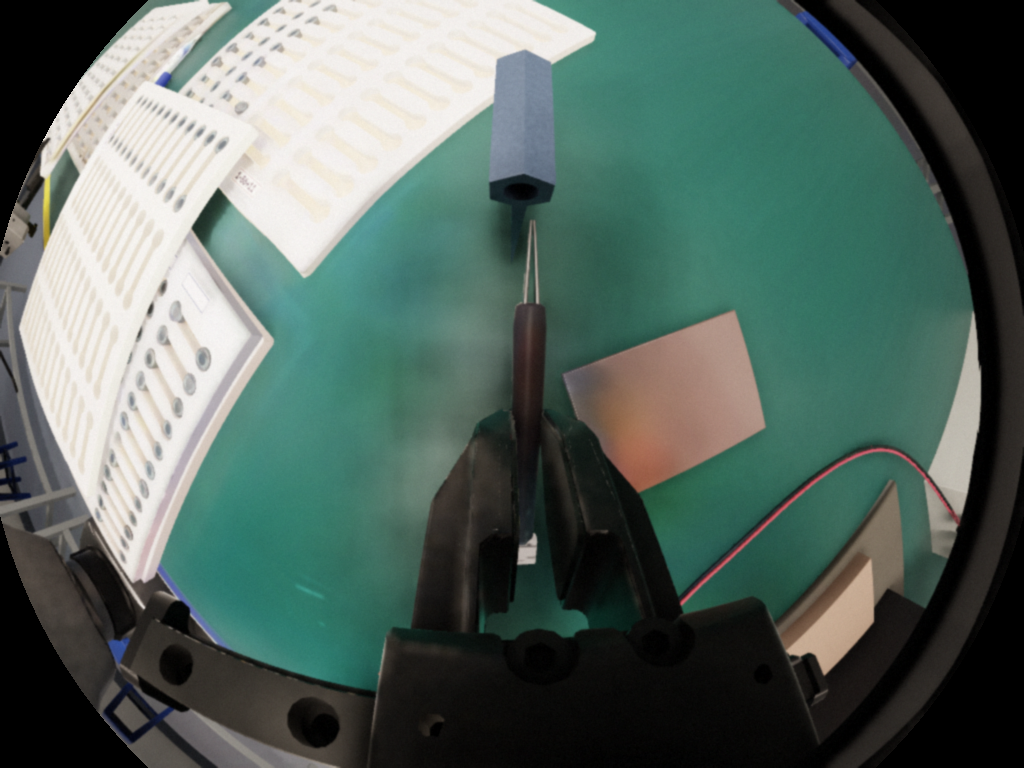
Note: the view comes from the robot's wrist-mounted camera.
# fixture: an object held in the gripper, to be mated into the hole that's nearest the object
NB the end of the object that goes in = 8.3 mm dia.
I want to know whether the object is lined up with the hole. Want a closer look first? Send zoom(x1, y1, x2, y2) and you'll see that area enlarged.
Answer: zoom(440, 130, 620, 310)
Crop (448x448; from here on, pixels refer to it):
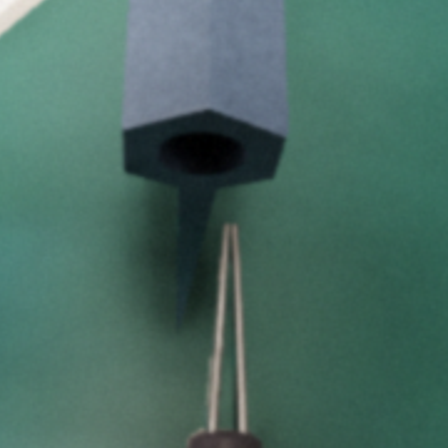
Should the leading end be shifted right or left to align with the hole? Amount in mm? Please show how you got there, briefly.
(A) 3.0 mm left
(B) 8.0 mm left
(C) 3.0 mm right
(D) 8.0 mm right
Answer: Leading end at (231, 223), hole at (202, 154)
Gap along the axis ≈ 5.5 mm
Pushed straight in, it lands at (231, 178)
Its miss has a component of 29.2 px right
Scale that way ≈ 9.72 px/mm
Offset = 29.2 / 9.72 = 3.0 mm
=> A
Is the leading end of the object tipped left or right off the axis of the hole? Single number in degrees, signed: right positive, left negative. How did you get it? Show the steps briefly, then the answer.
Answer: Leading end at (231, 223)
20 mm back along its center line: (226, 411)
If it were straight, that would be at (229, 406)
The difference has a component of 2.2 px left
At about 9.82 px/mm, that's 2.2 / 9.82 = 0.2 mm
Its rear end leans asin(0.2 / 20) = 1° that way, so its leading end points right
=> 1
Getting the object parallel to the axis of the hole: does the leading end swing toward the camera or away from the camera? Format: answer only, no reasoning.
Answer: Away
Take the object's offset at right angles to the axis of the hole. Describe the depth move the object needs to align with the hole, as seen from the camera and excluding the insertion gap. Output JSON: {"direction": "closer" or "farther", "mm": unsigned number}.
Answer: {"direction": "closer", "mm": 5.2}
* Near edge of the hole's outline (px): (201, 132)
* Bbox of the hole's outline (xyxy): [156, 132, 247, 175]
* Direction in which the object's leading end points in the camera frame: [0.02, -0.96, -0.26]
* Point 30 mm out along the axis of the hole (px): (197, 439)
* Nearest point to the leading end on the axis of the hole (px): (201, 201)
